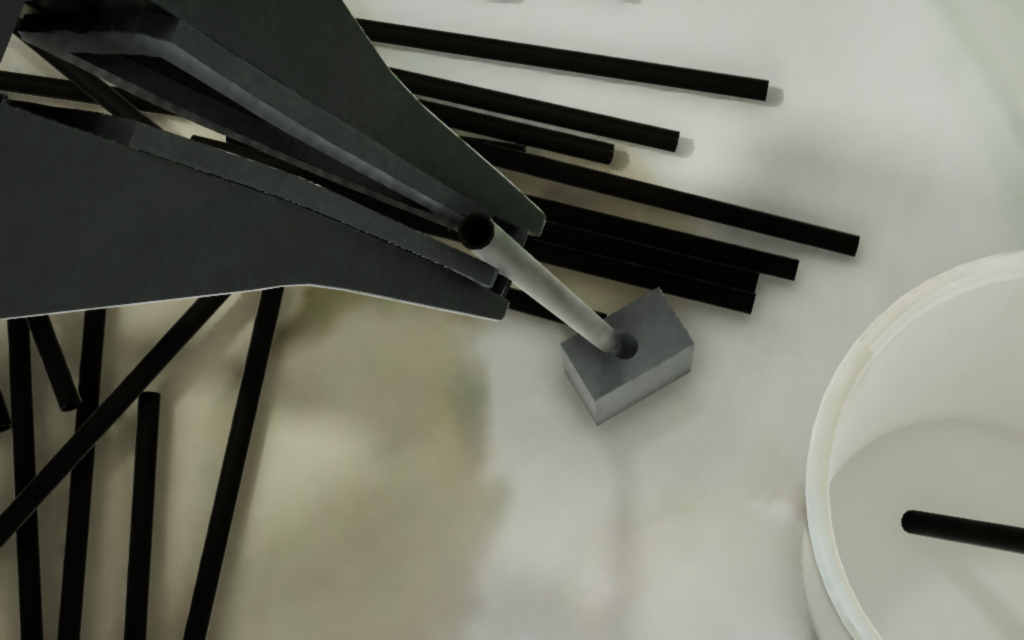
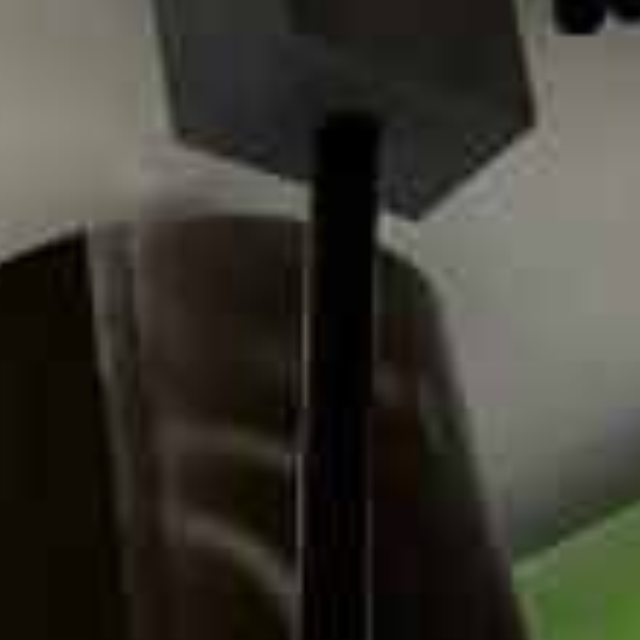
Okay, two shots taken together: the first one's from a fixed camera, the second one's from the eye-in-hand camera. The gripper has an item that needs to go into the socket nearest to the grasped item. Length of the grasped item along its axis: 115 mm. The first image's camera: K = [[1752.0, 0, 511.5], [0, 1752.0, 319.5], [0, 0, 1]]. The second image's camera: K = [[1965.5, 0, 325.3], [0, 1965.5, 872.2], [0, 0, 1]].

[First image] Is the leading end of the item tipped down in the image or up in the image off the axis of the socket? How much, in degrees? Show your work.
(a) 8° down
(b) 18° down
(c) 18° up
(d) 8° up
Leading end at (608, 340)
50 mm back along its center line: (564, 304)
If it were straight, that would be at (604, 258)
The difference has a component of 43.5 px down in the image
At about 6.43 px/mm, that's 43.5 / 6.43 = 6.8 mm
Its rear end leans asin(6.8 / 50) = 8° that way, so its leading end points up in the image
Answer: d

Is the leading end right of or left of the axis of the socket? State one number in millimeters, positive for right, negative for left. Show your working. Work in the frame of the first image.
Leading end at (608, 340), socket at (624, 346)
Gap along the axis ≈ 2.3 mm
Pushed straight in, it lands at (608, 343)
Its miss has a component of 16.1 px left
Scale that way ≈ 5.62 px/mm
Offset = 16.1 / 5.62 = 2.9 mm
Answer: -2.9

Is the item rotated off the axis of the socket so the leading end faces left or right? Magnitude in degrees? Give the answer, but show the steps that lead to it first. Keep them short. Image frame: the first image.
Leading end at (608, 340)
50 mm back along its center line: (564, 304)
If it were straight, that would be at (604, 258)
The difference has a component of 40.8 px left
At about 6.7 px/mm, that's 40.8 / 6.7 = 6.1 mm
Its rear end leans asin(6.1 / 50) = 7° that way, so its leading end points right
Answer: right, 7°
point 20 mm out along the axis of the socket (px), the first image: (624, 317)
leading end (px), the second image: (344, 139)
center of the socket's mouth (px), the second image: (347, 134)
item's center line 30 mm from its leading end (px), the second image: (334, 574)
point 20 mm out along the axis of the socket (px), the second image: (396, 415)
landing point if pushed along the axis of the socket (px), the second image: (339, 107)
